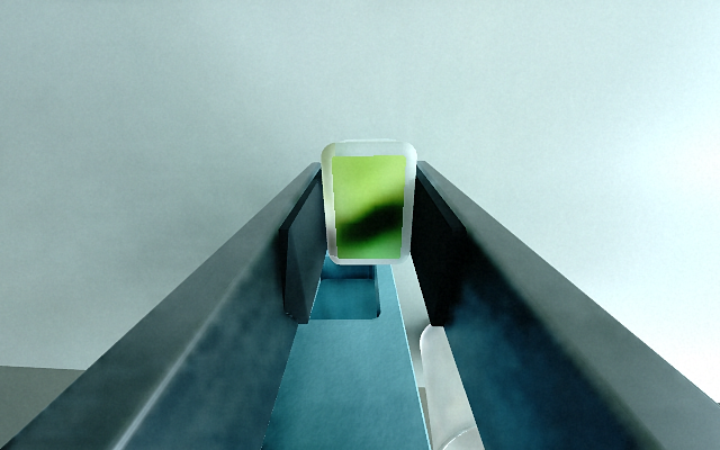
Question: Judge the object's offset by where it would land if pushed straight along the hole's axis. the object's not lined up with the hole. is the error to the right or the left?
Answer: to the right
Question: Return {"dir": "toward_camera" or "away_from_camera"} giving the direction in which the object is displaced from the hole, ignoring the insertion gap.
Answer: {"dir": "away_from_camera"}
